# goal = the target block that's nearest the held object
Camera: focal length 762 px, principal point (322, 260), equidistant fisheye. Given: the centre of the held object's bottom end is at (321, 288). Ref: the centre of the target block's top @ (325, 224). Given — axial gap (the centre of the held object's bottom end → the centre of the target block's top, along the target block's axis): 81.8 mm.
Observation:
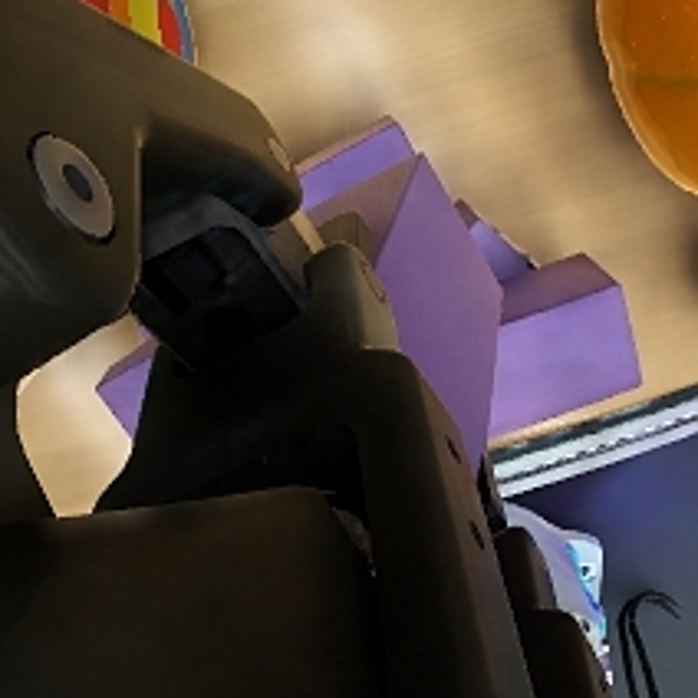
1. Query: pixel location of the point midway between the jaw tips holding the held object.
(366, 337)
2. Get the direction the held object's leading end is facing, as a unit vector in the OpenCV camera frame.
[0.25, -0.43, 0.87]
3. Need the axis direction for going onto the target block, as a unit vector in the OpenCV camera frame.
[0.01, -0.26, 0.97]
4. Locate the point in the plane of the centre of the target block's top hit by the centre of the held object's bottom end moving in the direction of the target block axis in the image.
(323, 216)
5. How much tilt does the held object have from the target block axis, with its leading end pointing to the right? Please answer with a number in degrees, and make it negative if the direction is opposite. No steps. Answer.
14
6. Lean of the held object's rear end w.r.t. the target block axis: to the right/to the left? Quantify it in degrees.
14° left
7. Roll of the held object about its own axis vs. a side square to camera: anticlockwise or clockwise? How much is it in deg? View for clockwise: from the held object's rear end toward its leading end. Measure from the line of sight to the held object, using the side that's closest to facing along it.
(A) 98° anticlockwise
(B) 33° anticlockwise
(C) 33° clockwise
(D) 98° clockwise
C
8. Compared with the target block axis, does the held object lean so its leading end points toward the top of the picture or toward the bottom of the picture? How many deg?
11° up
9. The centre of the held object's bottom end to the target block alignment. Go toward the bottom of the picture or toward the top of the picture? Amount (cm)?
0.28 cm down
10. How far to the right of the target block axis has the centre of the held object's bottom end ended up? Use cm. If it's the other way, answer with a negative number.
-0.06
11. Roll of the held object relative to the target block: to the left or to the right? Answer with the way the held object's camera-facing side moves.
left
